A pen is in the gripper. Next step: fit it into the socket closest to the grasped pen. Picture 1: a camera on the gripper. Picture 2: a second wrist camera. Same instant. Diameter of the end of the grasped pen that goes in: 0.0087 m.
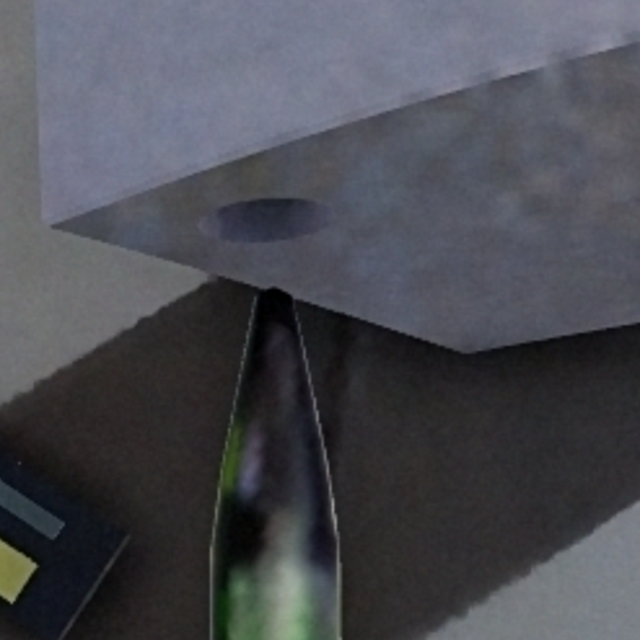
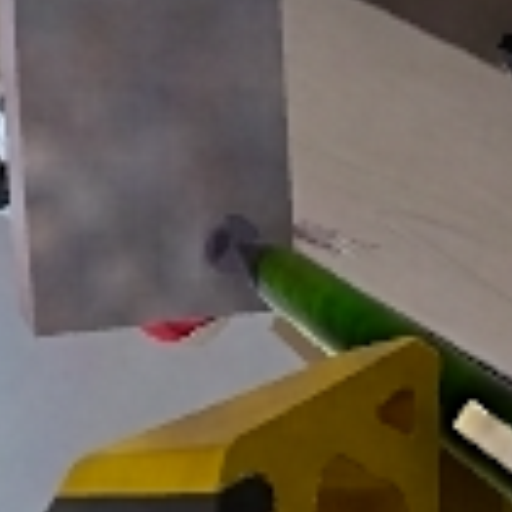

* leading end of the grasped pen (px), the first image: (273, 285)
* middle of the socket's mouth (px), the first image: (266, 221)
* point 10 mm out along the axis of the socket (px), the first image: (277, 342)
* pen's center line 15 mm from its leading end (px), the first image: (275, 469)
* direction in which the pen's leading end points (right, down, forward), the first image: [0.00, -0.99, 0.10]
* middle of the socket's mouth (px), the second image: (232, 245)
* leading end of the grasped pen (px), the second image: (241, 246)
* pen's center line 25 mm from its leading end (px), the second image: (291, 283)
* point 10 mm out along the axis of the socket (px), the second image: (249, 250)
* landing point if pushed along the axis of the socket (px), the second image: (232, 243)
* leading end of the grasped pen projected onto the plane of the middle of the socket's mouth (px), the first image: (268, 222)
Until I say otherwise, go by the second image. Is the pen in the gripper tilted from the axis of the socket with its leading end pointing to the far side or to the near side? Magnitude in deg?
3° to the near side
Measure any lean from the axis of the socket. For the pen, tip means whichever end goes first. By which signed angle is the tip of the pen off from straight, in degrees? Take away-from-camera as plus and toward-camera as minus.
-3°
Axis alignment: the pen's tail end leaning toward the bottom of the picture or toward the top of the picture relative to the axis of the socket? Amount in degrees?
7° down
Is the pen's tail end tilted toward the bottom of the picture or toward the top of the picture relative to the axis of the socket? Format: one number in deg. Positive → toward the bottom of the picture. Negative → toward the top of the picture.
7
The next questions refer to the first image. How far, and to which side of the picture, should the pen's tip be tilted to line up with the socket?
4° to the left
